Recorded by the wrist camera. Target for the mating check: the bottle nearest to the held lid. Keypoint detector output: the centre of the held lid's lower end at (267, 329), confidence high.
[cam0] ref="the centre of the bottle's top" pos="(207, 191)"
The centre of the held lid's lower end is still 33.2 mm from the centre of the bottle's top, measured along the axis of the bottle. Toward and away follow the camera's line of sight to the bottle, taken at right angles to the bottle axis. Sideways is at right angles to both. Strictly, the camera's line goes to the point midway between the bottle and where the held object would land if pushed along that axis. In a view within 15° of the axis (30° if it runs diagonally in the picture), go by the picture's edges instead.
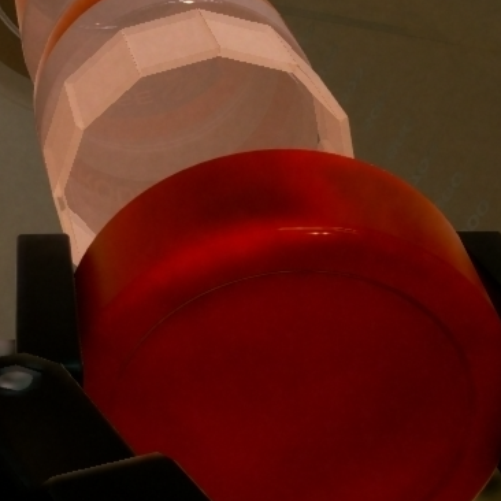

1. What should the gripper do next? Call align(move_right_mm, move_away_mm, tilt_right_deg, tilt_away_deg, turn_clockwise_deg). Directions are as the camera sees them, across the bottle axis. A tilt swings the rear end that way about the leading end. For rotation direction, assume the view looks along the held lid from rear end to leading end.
align(-0.2, -2.4, 5, 3, 0)

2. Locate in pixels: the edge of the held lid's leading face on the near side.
(196, 160)

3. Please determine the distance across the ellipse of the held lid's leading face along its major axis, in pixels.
416

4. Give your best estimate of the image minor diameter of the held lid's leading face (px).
335

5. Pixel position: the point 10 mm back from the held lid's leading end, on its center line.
(279, 375)

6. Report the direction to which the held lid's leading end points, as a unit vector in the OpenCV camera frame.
[0.00, -0.44, 0.90]

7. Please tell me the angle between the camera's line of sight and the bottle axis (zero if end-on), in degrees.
32.5

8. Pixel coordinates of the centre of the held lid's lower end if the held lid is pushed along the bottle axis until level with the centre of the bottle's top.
(213, 202)

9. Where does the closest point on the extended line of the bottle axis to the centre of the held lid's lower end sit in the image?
(260, 316)
